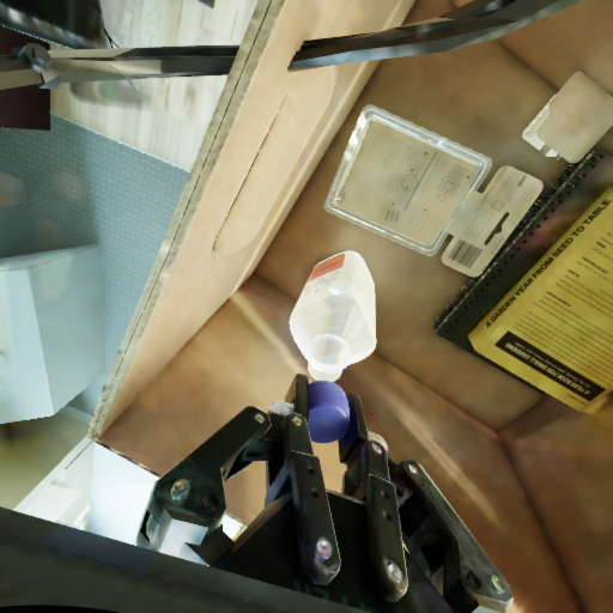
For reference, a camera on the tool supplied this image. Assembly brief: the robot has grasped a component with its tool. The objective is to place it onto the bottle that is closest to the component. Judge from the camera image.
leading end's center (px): [322, 399]
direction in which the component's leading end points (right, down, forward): [0.01, -0.39, 0.92]

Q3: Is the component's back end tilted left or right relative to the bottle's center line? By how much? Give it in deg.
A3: right, 8.9°
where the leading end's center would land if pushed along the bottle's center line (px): [327, 373]

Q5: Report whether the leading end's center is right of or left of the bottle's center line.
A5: right

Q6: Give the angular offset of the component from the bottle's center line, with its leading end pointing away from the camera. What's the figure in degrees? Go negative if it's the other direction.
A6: 3.9
